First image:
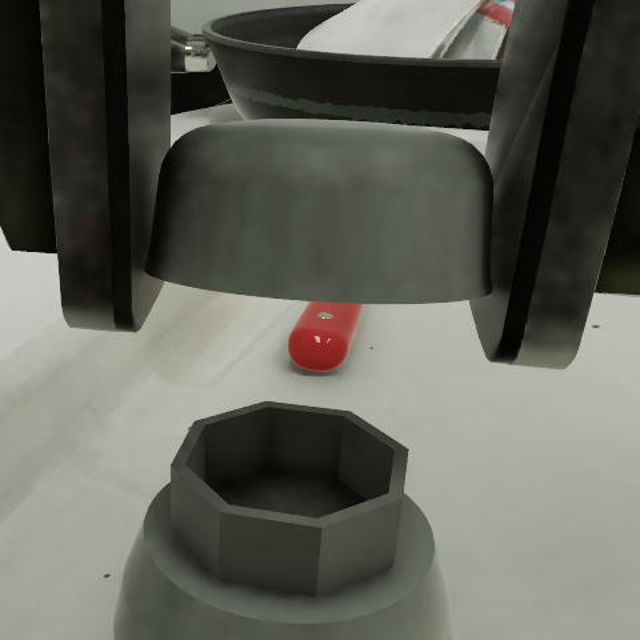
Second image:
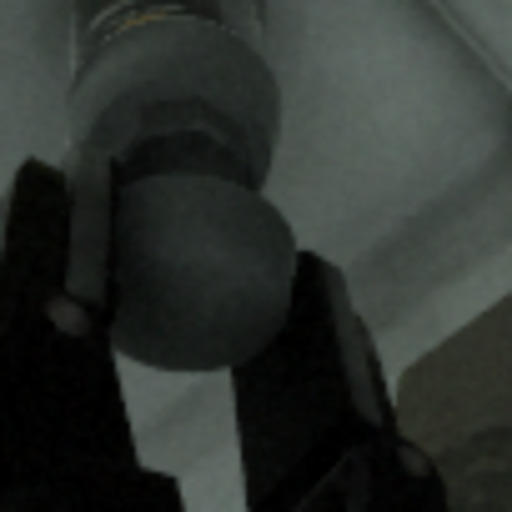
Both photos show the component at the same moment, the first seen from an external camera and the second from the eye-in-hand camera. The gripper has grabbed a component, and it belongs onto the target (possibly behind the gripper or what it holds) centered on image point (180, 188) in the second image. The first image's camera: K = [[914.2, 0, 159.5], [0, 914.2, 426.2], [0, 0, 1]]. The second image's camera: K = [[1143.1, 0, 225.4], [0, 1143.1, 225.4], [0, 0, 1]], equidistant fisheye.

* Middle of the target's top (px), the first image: [291, 457]
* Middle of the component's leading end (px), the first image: [313, 275]
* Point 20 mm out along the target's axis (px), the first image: [303, 273]
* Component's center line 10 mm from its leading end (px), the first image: [323, 161]
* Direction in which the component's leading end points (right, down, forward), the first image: [-0.04, 0.96, 0.29]
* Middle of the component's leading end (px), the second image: [188, 254]
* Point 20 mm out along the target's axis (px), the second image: [188, 262]
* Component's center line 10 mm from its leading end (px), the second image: [183, 307]
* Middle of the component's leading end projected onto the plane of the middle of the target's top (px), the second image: [180, 179]
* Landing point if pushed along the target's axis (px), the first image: [300, 465]

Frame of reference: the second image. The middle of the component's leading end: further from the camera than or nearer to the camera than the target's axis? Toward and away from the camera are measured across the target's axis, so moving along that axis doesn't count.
Nearer

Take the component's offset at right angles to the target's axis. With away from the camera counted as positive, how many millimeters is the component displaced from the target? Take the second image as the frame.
-1.8 mm

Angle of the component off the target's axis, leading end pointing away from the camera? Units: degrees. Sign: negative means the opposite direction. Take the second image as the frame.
-10

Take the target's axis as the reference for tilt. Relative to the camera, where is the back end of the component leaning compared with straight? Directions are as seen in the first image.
Away from the camera

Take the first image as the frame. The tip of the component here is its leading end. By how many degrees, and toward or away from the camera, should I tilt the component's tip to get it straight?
13 degrees, away from the camera.
